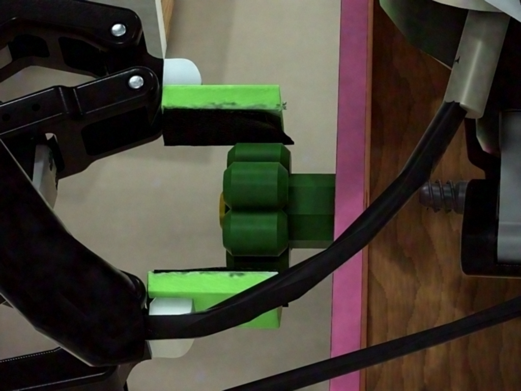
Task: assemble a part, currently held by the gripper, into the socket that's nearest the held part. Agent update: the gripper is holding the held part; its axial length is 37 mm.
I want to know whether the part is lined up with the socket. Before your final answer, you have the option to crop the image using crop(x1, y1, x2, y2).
crop(320, 120, 490, 290)
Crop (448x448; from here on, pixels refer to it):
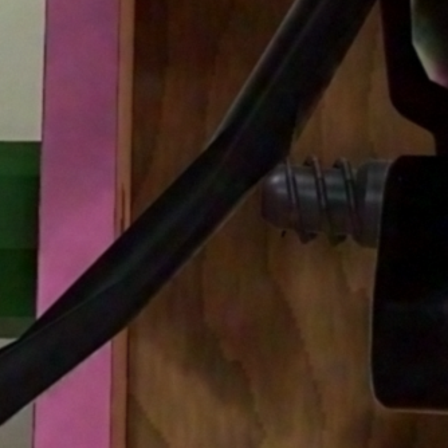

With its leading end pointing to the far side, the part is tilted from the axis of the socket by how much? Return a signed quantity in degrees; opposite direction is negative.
2.2

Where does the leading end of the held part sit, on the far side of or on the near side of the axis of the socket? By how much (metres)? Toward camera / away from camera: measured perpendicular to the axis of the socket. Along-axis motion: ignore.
Can't tell exactly from this view: somewhere between 0.004 m to the near side and 0.017 m to the far side. I'd look again from closer, or from another side.

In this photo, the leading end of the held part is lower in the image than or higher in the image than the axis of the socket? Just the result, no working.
Higher

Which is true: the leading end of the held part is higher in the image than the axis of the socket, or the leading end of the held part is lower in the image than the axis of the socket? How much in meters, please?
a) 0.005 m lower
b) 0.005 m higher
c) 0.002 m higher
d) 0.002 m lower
b

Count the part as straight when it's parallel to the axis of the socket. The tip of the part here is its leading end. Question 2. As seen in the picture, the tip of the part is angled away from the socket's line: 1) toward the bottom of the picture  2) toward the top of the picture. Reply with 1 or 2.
2

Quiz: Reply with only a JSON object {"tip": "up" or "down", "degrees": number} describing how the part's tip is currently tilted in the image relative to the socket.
{"tip": "up", "degrees": 4.2}

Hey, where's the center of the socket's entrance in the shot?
(122, 239)

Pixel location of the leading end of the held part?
(261, 195)

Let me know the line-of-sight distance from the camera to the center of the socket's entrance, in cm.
58.0 cm

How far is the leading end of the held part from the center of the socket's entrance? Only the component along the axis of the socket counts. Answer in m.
0.015 m

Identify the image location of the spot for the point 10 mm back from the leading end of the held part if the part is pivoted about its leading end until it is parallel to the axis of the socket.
(353, 196)

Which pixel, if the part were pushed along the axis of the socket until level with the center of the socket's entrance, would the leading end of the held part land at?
(123, 194)

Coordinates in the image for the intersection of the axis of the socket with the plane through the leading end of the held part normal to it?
(261, 240)

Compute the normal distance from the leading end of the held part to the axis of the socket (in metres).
0.006 m

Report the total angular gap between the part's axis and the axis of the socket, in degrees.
4.8°
